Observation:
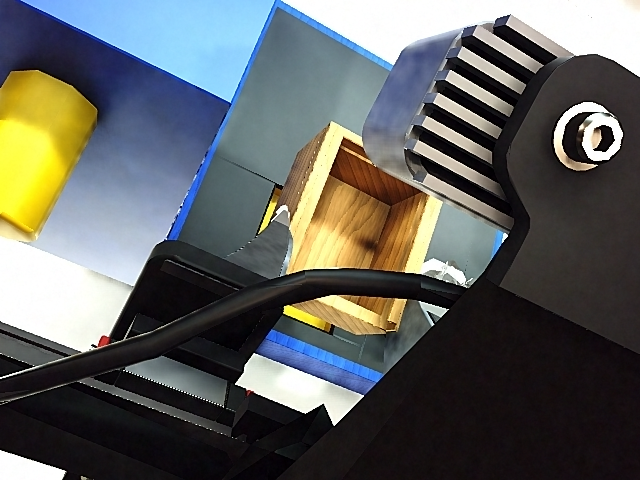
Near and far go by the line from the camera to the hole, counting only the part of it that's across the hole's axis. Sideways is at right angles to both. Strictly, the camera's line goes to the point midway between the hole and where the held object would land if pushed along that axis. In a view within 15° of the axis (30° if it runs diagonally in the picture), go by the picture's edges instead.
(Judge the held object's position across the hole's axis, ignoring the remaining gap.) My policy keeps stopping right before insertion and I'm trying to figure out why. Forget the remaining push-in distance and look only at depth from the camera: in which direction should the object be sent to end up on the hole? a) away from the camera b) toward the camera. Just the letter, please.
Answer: a
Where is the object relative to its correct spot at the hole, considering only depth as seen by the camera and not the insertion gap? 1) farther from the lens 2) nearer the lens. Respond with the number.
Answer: 2
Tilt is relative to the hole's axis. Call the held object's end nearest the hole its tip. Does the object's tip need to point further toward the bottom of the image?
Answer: Yes
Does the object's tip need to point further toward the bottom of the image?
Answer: Yes
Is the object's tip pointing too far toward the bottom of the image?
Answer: No
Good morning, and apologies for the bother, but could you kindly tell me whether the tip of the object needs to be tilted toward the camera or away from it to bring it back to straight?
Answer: Toward
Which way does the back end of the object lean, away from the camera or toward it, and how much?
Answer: Toward the camera, 4 degrees.
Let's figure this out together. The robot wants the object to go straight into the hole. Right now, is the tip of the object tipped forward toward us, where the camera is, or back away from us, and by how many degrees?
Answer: Back away from us, 4 degrees.
